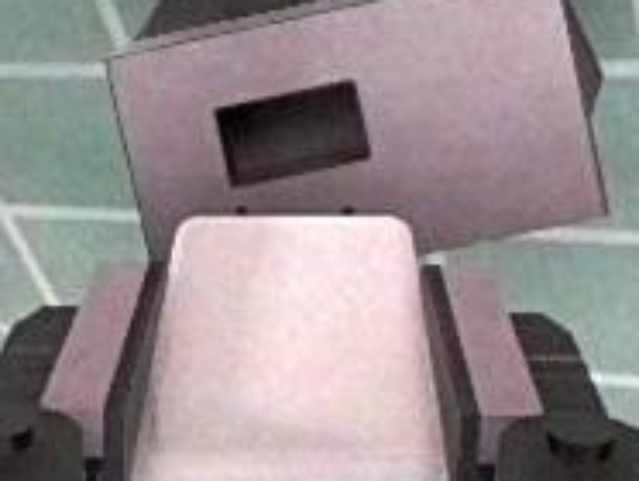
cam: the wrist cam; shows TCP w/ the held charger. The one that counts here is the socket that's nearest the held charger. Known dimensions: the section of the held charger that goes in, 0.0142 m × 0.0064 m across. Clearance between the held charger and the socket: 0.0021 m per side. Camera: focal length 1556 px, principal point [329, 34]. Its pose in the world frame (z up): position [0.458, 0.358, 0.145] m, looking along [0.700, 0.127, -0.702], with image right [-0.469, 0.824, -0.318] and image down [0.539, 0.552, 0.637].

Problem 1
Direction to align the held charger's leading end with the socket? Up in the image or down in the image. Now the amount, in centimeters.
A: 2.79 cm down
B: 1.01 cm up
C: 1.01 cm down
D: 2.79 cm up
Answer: B

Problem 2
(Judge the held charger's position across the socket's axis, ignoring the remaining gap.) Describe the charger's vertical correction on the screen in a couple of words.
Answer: Move it up

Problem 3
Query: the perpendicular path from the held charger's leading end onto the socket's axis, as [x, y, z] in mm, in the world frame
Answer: [-5.7, -6.1, -5.8]

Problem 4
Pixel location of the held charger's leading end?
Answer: [294, 229]

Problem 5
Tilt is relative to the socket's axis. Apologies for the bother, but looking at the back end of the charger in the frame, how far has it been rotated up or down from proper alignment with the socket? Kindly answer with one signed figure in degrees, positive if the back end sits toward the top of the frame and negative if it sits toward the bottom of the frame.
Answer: -13°

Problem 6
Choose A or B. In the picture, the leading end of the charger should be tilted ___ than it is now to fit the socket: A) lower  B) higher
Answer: A

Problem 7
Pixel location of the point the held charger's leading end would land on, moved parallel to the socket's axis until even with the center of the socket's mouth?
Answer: [296, 213]

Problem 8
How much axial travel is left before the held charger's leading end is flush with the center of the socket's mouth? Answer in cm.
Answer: Hard to tell when looking along the axis: about 0.30 to 2.40 cm. A side view would settle it.

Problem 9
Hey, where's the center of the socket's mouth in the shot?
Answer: [292, 134]

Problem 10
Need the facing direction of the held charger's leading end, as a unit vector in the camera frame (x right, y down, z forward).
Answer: [-0.02, -0.29, 0.96]

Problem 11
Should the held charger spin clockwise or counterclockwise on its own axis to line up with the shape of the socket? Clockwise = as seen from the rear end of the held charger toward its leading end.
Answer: Counterclockwise

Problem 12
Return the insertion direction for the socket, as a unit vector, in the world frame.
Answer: [0.66, 0.09, -0.74]

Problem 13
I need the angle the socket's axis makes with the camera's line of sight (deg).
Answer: 8

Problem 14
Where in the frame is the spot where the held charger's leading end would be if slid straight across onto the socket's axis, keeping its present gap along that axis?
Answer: [290, 146]

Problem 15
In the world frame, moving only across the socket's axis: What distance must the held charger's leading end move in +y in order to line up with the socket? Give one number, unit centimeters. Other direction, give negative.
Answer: -0.61
